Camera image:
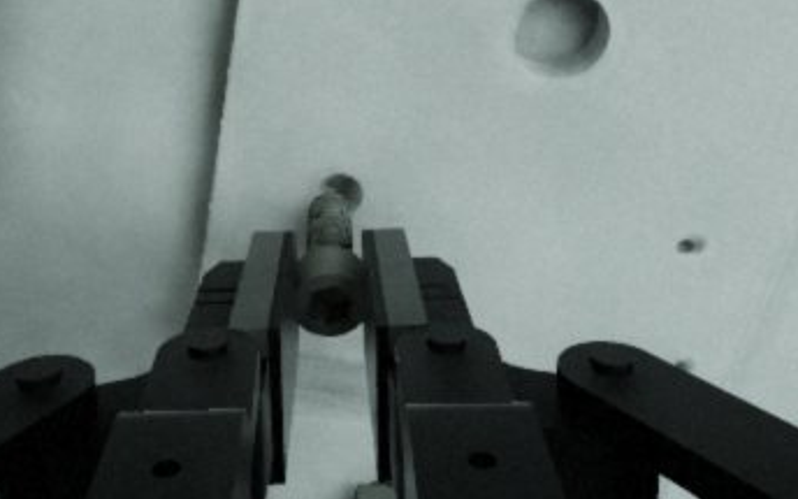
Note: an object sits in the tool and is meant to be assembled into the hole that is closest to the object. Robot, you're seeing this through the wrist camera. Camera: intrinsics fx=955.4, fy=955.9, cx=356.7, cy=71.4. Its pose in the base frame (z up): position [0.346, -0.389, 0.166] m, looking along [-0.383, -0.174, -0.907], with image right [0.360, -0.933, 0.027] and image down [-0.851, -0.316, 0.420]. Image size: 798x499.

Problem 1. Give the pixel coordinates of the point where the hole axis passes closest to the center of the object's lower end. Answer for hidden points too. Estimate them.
[339, 202]
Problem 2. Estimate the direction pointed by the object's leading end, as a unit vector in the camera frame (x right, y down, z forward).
[-0.03, -0.40, 0.92]
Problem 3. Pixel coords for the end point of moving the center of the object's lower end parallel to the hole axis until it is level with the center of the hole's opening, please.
[329, 203]
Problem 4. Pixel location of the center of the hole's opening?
[339, 195]
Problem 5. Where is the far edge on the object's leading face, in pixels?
[329, 229]
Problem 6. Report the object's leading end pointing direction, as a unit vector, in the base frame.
[-0.02, -0.01, -1.00]
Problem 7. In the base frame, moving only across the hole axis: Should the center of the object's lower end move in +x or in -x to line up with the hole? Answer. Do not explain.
+x
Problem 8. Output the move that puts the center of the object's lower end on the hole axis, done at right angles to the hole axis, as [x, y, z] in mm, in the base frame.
[2.3, -1.0, 0.0]
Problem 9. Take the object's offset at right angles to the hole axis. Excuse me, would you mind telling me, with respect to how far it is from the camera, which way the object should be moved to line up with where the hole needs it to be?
Nearer the camera
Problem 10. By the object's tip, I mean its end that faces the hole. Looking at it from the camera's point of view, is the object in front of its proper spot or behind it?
behind
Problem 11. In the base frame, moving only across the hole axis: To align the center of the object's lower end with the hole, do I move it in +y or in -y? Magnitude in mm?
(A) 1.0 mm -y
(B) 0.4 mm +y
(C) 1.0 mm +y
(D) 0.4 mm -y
A
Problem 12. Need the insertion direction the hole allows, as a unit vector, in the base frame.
[0.00, 0.00, -1.00]
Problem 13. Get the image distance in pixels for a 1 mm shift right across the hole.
5.4
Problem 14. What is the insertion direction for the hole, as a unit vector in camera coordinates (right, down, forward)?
[-0.03, -0.42, 0.91]
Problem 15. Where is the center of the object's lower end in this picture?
[329, 211]
